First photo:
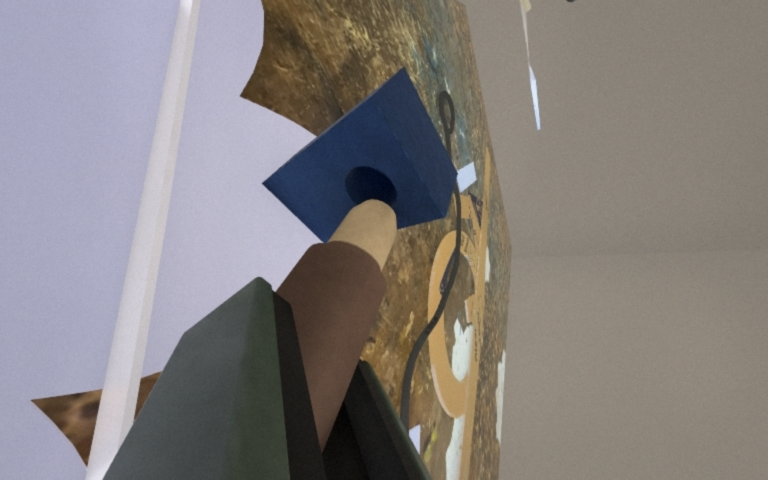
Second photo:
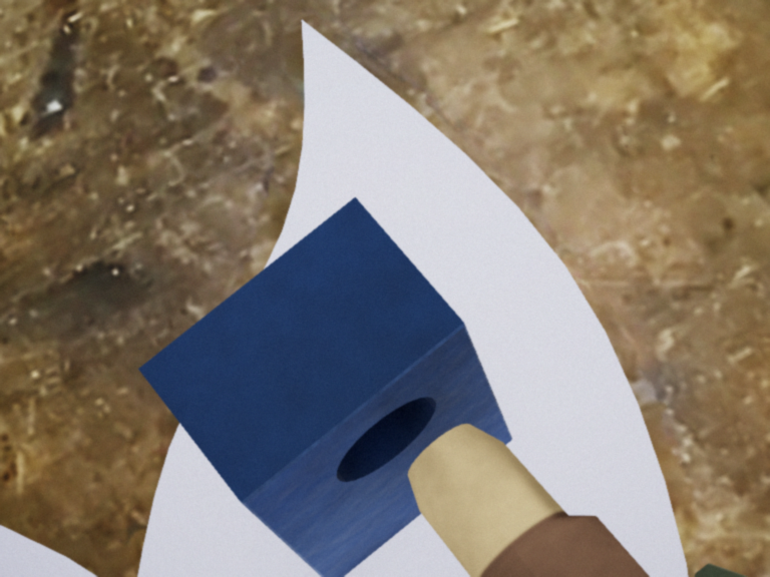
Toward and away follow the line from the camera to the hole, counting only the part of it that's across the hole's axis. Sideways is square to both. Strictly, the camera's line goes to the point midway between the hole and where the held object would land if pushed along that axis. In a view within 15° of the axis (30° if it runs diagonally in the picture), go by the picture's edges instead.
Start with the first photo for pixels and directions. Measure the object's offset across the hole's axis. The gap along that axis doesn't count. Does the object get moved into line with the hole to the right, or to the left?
left
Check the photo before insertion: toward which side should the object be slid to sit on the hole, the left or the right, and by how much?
The left, 9.0 mm
